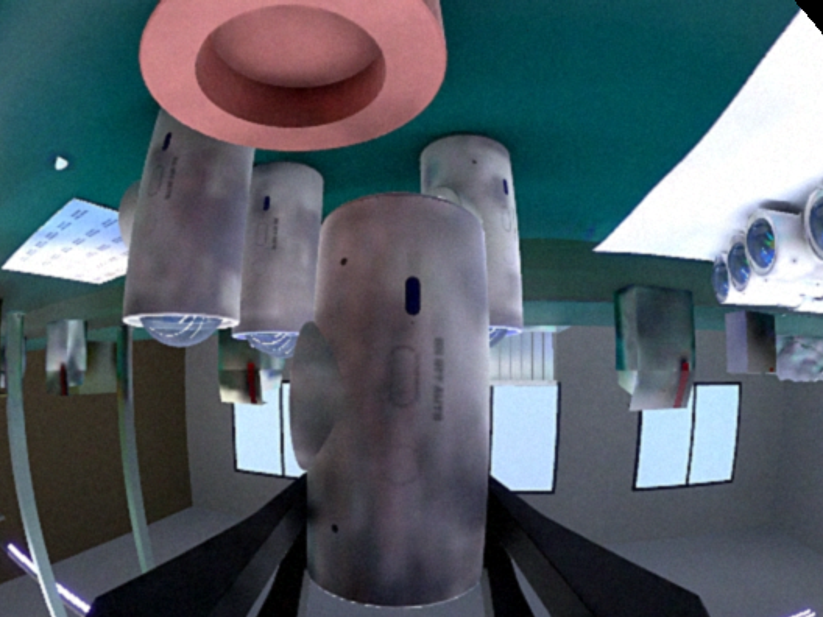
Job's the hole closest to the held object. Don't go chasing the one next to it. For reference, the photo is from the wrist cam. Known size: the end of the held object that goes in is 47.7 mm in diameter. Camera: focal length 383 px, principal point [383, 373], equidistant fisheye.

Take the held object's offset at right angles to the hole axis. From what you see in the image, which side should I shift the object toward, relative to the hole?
The left
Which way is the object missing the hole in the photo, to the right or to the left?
It's missing it to the right.
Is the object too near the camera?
No
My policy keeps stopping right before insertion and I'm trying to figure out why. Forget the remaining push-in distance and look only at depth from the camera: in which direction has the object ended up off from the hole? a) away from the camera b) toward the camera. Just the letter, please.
a
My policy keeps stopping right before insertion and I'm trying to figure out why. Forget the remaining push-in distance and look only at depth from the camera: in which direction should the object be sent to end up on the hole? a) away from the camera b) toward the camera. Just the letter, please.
b
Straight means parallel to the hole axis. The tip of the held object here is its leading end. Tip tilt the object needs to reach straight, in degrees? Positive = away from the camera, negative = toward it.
-7°
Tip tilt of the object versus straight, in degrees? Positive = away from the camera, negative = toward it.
+7°
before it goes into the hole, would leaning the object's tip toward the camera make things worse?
no
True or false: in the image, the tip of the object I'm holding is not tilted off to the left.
True
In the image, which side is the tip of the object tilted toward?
Right
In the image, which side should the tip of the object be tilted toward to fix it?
Left
